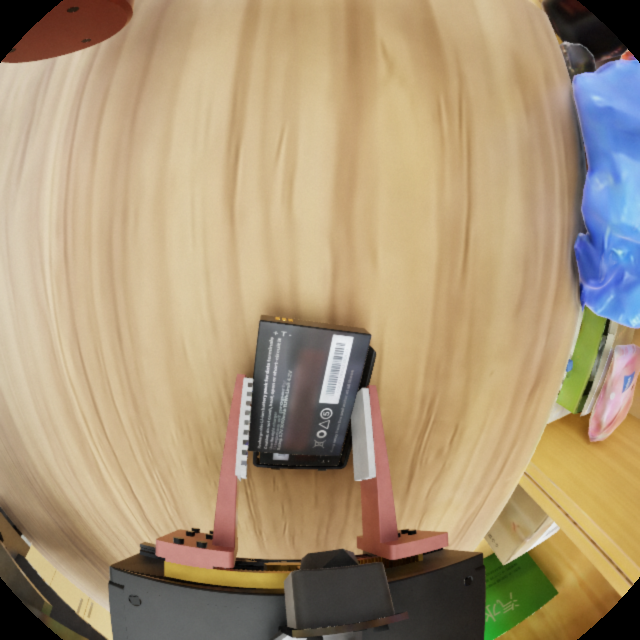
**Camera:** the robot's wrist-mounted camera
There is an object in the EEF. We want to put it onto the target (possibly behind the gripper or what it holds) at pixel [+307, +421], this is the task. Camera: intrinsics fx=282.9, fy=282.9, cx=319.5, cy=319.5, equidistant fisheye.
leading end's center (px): [302, 388]
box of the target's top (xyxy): [258, 358, 365, 466]
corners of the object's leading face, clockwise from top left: [260, 313], [365, 327], [336, 444], [248, 438]
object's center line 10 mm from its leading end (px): [304, 399]
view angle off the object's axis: 29.7°
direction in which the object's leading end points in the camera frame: [-0.16, -0.26, 0.95]
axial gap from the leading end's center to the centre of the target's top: 4.4 mm
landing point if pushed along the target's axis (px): [301, 384]
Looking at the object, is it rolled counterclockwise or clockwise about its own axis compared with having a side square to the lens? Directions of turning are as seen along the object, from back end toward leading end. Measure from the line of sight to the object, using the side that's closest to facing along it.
clockwise
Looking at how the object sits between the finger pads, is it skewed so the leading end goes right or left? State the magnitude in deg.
0.0°
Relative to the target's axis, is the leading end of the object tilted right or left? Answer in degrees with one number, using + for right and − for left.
0.4
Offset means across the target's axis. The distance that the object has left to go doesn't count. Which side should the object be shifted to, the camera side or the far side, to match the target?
The far side, 23.3 mm.
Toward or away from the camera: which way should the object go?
Away from the camera
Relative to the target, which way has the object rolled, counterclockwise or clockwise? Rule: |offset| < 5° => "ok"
ok
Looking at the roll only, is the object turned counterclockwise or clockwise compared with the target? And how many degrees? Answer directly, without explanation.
clockwise, 0.8°
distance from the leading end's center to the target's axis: 23.3 mm
